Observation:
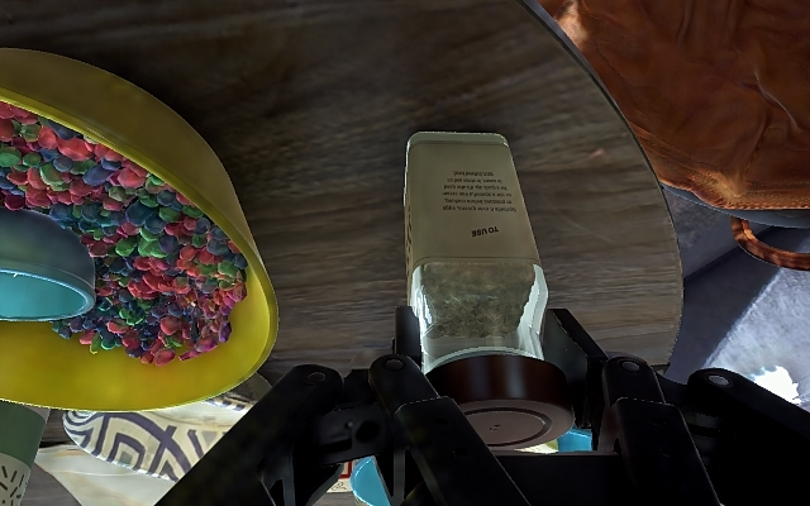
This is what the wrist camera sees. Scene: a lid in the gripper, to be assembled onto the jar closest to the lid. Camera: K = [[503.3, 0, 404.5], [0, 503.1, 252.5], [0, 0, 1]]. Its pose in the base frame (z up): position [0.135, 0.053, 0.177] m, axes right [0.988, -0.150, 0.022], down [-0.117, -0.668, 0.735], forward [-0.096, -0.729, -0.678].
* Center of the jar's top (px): (482, 380)
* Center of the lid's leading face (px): (490, 387)
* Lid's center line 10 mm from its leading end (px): (494, 420)
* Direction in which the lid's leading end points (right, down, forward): [0.00, -0.78, 0.62]
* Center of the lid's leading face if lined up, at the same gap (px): (483, 387)
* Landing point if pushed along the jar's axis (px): (489, 381)

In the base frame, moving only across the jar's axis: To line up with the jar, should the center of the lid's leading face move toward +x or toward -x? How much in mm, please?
2 mm -x

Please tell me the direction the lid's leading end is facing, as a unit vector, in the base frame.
[0.03, 0.07, -1.00]

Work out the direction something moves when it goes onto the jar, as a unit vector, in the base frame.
[0.00, 0.00, -1.00]

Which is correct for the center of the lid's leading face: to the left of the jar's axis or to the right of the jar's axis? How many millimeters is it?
2 mm right

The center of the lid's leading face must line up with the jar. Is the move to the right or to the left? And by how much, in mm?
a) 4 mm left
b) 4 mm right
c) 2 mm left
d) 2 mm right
c

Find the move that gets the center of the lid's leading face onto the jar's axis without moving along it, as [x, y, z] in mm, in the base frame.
[-2.1, 0.7, 0.0]

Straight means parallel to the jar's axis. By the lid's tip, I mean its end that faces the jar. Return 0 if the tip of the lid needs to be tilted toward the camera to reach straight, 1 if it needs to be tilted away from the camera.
1

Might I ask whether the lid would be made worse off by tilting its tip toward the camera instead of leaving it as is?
Yes
